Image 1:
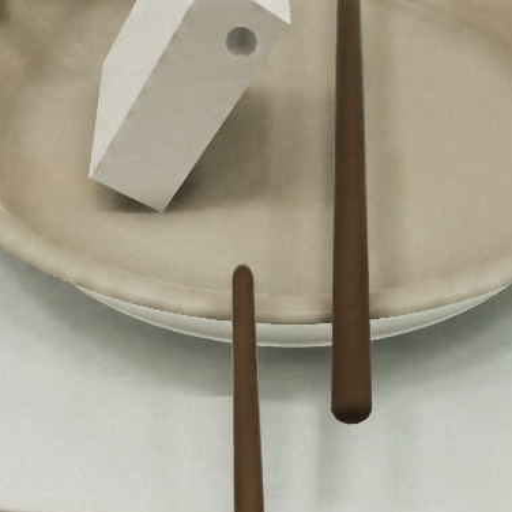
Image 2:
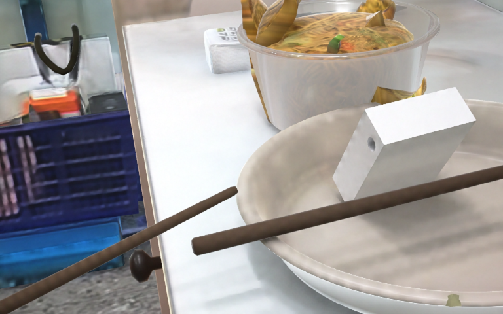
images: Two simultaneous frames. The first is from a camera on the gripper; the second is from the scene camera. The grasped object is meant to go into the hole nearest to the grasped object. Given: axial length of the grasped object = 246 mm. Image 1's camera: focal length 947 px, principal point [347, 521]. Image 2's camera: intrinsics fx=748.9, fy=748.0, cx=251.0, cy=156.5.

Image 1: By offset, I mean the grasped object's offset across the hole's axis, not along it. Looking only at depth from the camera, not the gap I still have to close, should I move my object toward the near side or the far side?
Toward the near side.

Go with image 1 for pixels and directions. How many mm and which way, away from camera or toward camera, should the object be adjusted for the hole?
4.8 mm toward the camera.

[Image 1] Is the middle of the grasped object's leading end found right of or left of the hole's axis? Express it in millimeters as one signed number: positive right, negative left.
-0.1

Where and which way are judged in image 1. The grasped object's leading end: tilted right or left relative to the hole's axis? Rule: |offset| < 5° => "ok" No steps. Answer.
ok

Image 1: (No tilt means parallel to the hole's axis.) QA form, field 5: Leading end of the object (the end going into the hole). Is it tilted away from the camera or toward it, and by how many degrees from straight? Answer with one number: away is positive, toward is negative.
-13°

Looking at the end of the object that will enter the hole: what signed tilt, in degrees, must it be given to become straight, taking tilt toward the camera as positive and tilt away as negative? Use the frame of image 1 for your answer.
-13°

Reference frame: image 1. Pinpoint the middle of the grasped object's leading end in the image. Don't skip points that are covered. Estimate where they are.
[242, 268]

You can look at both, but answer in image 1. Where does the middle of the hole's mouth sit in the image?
[241, 42]

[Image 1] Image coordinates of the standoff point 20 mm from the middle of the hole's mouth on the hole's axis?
[241, 96]

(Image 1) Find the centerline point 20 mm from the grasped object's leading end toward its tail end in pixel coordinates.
[245, 363]

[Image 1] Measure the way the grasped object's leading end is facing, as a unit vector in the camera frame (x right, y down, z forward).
[-0.06, -0.94, 0.33]

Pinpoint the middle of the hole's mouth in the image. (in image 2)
[371, 144]

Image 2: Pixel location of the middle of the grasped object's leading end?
[236, 189]

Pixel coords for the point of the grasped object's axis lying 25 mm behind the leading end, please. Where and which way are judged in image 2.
[185, 215]

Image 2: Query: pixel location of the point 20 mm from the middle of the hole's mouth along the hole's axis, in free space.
[332, 154]

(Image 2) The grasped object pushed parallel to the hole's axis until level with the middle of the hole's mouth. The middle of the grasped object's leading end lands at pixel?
[371, 153]

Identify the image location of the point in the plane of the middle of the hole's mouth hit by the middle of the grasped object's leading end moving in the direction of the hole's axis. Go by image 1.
[240, 62]

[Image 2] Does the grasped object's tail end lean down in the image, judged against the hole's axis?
yes
